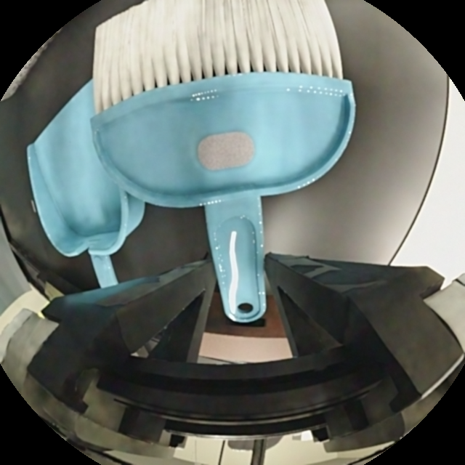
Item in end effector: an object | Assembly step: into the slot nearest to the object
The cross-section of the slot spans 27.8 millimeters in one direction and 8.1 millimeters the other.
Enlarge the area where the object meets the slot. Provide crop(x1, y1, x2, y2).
crop(170, 170, 370, 370)
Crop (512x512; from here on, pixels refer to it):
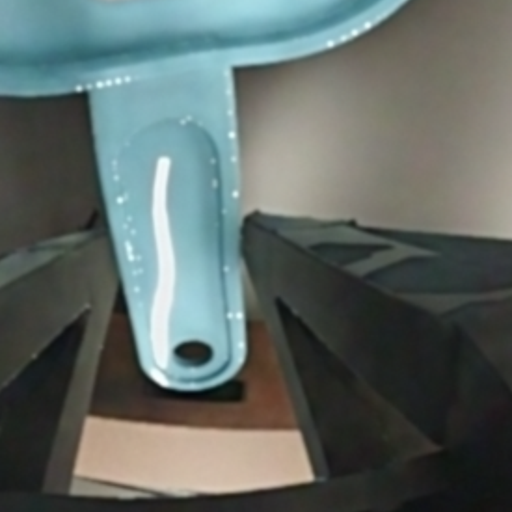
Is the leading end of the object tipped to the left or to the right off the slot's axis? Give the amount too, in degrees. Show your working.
Leading end at (194, 381)
50 mm back along its center line: (180, 234)
If it were straight, that would be at (186, 244)
The difference has a component of 5.4 px to the left
At about 4.86 px/mm, that's 5.4 / 4.86 = 1.1 mm
Its tail end leans asin(1.1 / 50) = 1° that way, so its leading end points to the right
Answer: Right, 1°
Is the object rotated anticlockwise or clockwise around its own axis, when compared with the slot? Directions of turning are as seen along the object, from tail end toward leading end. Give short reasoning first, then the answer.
Across its leading end, its midline runs from (172, 382) to (216, 379)
Matched to the slot, that would run from (172, 380) to (216, 382)
So it's rolled about 9° anticlockwise
Answer: Anticlockwise
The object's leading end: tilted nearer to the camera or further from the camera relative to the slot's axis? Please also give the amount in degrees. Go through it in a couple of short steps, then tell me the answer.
If it were straight, the object would be seen about 33° from end-on
It's seen about 37° from end-on
Its tail end leans 37 - 33 = 4° further from the camera, so its leading end points nearer to the camera
Answer: Nearer, 4°
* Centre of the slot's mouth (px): (195, 389)
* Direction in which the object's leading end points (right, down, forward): [0.10, 0.90, 0.43]
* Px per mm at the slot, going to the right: 3.5
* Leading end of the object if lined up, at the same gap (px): (194, 376)
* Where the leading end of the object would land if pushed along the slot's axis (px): (195, 394)
